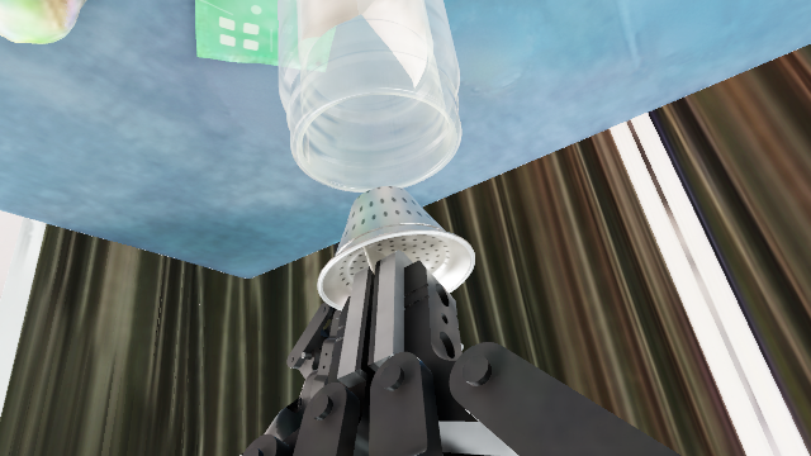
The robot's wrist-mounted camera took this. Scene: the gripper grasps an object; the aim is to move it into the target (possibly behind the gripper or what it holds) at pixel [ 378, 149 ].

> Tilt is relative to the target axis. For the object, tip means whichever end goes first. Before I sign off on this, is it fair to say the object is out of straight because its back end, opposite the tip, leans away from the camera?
No
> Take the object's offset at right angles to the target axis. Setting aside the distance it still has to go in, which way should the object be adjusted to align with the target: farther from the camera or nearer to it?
Nearer
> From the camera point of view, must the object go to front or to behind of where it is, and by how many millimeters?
To front, 7.4 mm
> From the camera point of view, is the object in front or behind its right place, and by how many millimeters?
Behind, 7.4 mm
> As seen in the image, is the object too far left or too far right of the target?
Too far left
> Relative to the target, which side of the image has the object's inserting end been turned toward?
Left
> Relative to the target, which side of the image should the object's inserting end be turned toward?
Right
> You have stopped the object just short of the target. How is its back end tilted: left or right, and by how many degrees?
Right, 5°
